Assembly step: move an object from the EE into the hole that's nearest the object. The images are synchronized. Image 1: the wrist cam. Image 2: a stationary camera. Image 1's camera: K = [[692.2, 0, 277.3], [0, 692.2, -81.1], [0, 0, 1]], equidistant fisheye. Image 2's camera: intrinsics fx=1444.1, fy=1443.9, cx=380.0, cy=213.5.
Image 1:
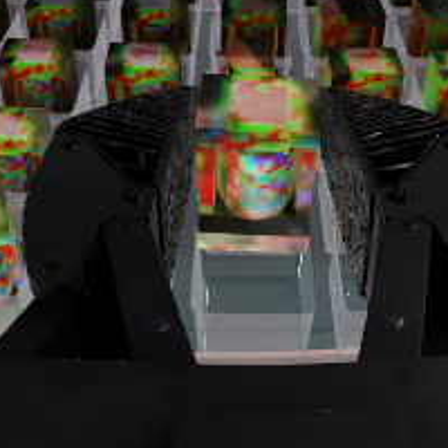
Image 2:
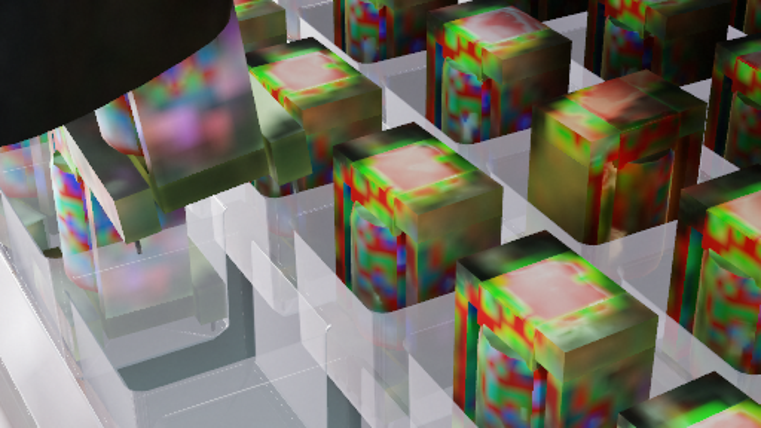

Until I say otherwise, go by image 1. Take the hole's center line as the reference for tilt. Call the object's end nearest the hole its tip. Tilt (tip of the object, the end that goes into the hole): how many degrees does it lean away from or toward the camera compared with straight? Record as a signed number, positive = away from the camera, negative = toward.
8°
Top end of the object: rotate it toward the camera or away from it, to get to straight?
Away
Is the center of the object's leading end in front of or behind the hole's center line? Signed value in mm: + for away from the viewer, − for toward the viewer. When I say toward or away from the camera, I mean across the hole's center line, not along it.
+2
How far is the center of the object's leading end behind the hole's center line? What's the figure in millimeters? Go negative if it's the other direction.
+2
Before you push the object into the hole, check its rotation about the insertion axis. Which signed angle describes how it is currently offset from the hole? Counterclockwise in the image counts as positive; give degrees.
-2°
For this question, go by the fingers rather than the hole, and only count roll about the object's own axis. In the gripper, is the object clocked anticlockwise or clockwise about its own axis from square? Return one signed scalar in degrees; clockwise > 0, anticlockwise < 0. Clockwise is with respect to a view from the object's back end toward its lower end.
+2
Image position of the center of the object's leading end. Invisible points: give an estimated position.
(254, 212)
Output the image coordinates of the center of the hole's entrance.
(253, 265)
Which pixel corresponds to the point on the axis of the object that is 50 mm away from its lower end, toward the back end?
(258, 107)
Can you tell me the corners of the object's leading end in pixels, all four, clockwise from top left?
(216, 172), (294, 176), (295, 255), (209, 251)
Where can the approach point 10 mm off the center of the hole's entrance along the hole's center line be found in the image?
(254, 247)
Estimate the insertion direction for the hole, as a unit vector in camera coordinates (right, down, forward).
[-0.05, 0.92, 0.40]
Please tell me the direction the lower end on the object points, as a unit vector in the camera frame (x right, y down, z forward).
[-0.05, 0.85, 0.52]
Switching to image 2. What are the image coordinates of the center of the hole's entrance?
(194, 304)
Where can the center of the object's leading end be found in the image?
(195, 189)
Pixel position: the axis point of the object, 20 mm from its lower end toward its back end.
(171, 96)
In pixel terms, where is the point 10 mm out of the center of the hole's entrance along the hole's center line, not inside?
(190, 261)
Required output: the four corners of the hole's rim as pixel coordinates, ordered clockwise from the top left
(59, 281), (248, 228), (337, 329), (131, 395)
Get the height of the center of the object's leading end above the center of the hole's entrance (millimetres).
25 mm
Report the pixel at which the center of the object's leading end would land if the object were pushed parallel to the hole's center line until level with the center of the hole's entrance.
(204, 300)
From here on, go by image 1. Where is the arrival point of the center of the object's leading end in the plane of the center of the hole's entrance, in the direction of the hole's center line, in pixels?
(252, 260)
